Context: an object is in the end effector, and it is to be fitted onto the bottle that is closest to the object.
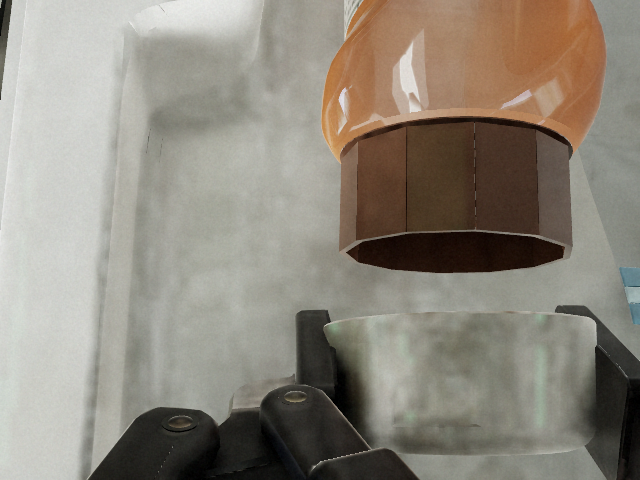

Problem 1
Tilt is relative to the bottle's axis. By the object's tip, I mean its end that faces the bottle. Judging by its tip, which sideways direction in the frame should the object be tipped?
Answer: Right
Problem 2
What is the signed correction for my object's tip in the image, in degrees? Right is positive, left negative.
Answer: 2°
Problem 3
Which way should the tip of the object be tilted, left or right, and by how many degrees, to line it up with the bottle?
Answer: Right, 2 degrees
